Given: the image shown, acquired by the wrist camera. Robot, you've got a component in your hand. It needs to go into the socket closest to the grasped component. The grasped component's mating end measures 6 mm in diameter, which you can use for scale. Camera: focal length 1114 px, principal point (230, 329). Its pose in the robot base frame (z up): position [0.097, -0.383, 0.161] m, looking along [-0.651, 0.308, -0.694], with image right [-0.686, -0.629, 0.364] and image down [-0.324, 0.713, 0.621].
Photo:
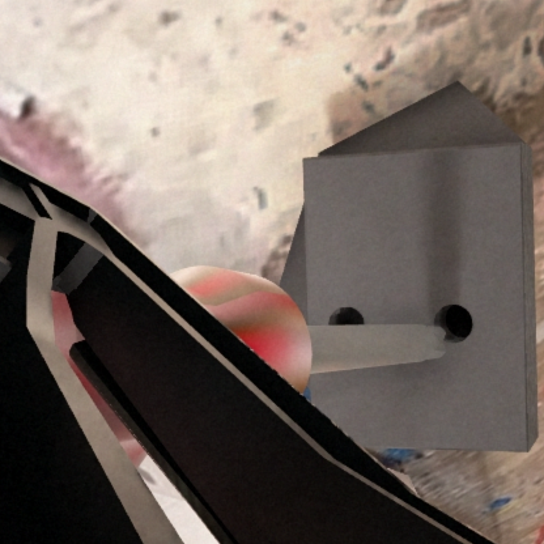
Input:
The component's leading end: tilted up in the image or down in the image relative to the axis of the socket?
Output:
Down
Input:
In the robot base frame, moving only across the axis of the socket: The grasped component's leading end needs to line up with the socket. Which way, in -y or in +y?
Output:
-y
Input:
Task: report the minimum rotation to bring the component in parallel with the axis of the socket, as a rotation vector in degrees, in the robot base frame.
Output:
[1, -7, -1]
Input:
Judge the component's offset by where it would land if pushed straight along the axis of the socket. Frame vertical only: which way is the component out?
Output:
Toward the bottom
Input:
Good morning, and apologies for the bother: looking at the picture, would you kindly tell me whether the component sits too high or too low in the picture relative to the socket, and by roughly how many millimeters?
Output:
Too low, by 2.9 mm
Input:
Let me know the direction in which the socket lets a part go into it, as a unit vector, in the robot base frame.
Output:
[-0.83, 0.00, -0.56]
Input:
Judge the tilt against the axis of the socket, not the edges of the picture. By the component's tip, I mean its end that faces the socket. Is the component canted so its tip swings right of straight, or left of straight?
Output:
Right
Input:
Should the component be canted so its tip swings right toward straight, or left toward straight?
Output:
Left
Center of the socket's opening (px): (453, 323)
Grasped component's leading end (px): (437, 341)
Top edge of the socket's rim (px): (453, 304)
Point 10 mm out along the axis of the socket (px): (441, 328)
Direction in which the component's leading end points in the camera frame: [0.46, -0.01, 0.89]
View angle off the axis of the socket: 11.0 deg
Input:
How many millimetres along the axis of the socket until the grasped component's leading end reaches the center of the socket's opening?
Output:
Hard to tell when looking along the axis: about 0 to 8 mm. A look from the side would settle it.
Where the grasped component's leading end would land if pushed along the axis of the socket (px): (440, 340)
